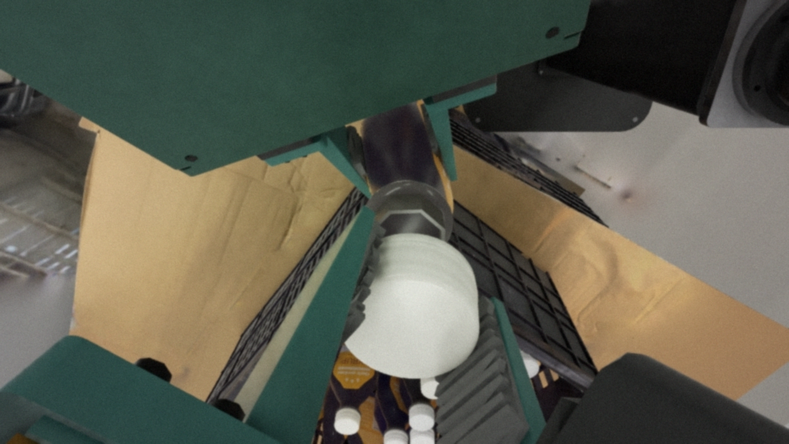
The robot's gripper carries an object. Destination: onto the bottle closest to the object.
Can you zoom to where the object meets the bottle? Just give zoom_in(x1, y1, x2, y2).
zoom_in(290, 130, 570, 410)
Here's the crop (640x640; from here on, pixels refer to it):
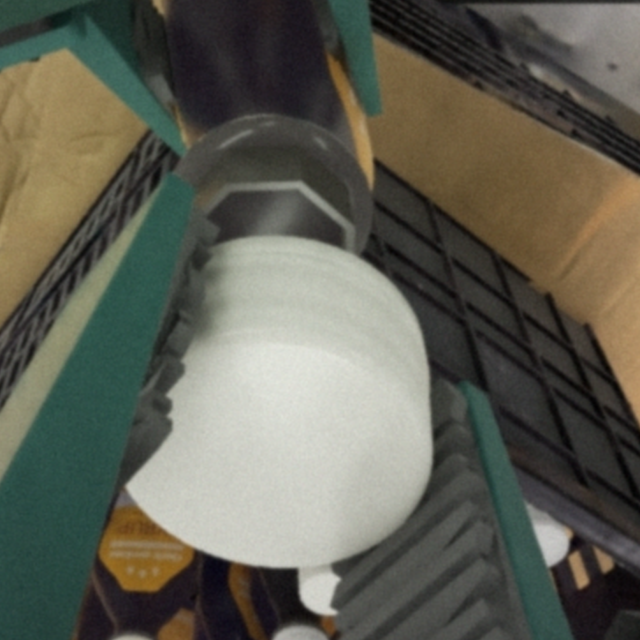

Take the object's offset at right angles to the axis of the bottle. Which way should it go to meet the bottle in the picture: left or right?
Left

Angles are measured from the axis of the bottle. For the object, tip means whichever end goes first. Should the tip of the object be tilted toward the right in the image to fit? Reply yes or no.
no

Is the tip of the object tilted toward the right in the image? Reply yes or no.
yes

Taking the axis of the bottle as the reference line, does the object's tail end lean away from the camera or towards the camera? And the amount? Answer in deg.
Away, 3°

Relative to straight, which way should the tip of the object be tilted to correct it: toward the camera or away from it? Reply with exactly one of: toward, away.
away

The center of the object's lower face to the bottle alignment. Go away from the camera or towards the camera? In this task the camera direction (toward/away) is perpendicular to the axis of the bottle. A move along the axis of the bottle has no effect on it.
Away
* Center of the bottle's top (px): (268, 261)
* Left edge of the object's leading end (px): (139, 345)
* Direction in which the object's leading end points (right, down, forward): [0.11, -0.49, 0.87]
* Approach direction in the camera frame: [0.05, -0.44, 0.89]
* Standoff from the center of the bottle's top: 37 mm
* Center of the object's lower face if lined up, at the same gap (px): (263, 399)
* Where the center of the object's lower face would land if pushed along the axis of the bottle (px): (280, 224)
